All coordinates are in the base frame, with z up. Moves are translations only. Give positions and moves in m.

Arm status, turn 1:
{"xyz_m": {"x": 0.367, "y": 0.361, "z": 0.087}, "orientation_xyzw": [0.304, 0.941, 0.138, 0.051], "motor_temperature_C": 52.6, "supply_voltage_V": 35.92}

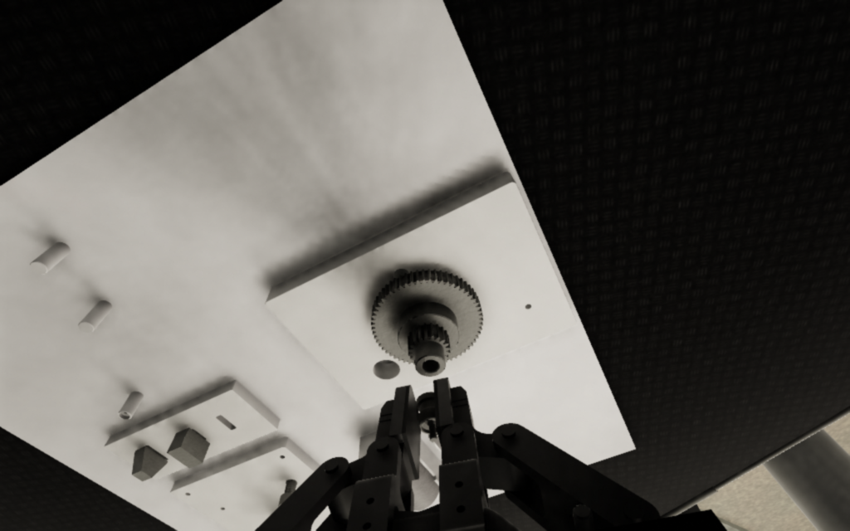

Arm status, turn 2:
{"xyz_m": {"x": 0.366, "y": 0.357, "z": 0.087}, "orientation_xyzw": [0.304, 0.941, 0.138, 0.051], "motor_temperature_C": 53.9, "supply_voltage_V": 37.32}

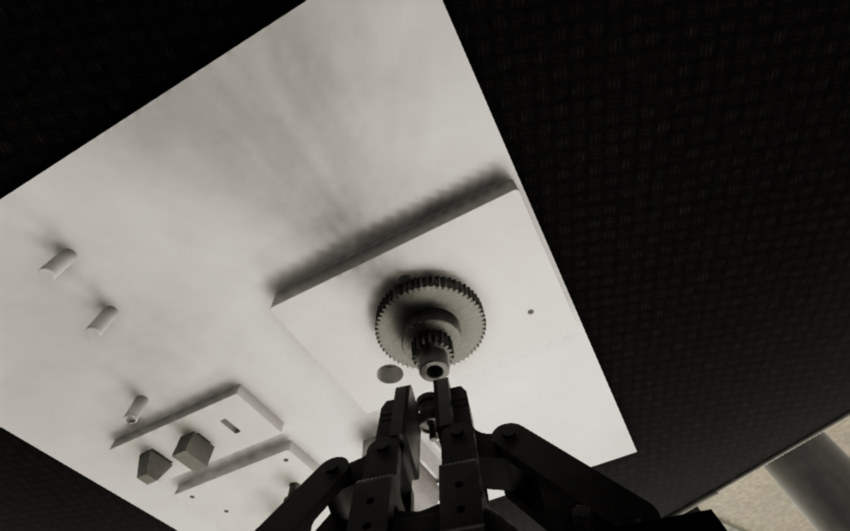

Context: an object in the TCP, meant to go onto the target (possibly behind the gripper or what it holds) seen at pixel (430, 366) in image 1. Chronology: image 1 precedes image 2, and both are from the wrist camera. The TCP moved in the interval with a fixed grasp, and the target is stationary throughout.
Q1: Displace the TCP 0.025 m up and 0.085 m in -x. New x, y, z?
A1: {"x": 0.281, "y": 0.357, "z": 0.112}

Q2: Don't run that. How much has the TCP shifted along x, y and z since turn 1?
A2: {"x": -0.001, "y": -0.004, "z": 0.000}
